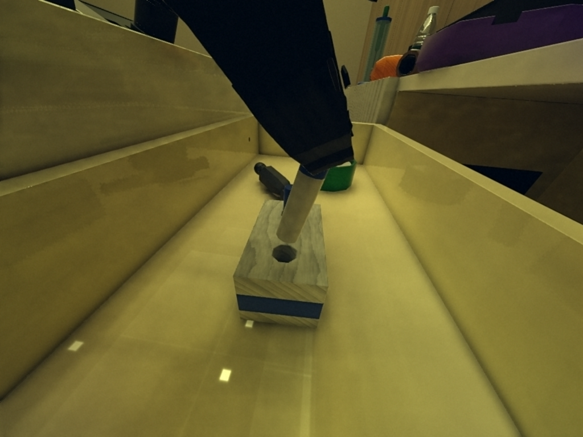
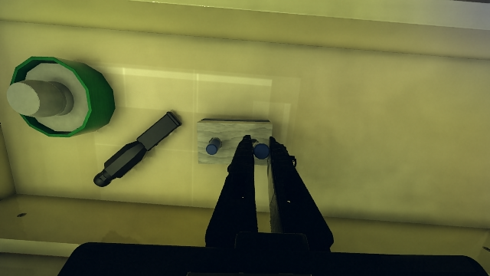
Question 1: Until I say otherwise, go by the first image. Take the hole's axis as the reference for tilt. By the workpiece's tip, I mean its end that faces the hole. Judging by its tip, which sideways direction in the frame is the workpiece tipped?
Left
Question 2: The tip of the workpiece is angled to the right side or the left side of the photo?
It is angled to the left side.
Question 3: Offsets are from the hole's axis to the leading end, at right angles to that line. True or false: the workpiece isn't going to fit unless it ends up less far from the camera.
False
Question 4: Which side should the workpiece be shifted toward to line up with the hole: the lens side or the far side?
the far side
